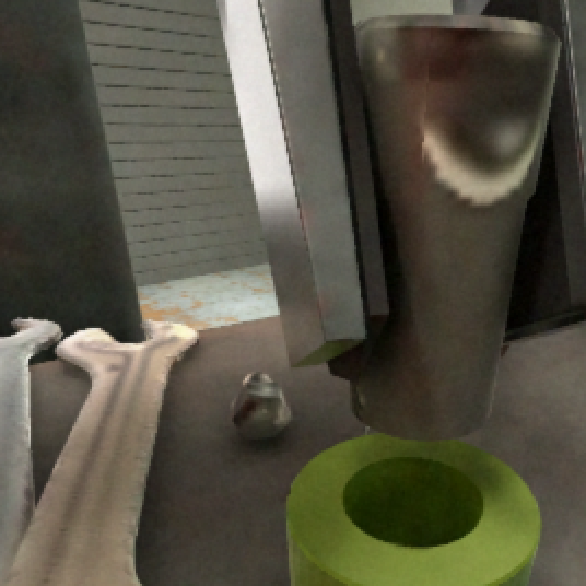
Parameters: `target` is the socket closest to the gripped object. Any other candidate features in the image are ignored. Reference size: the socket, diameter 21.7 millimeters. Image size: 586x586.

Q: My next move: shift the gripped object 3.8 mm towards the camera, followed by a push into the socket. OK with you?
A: Yes. It's already straight, so go ahead.
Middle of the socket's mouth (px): [413, 497]
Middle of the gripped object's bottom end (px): [419, 402]
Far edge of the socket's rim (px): [416, 457]
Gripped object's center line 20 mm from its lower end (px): [431, 264]
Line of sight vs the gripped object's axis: 61°
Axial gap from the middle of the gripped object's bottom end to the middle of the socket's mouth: 14.5 mm
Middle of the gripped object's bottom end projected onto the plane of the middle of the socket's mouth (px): [412, 482]
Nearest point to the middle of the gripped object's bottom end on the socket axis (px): [420, 415]
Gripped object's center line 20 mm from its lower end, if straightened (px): [431, 263]
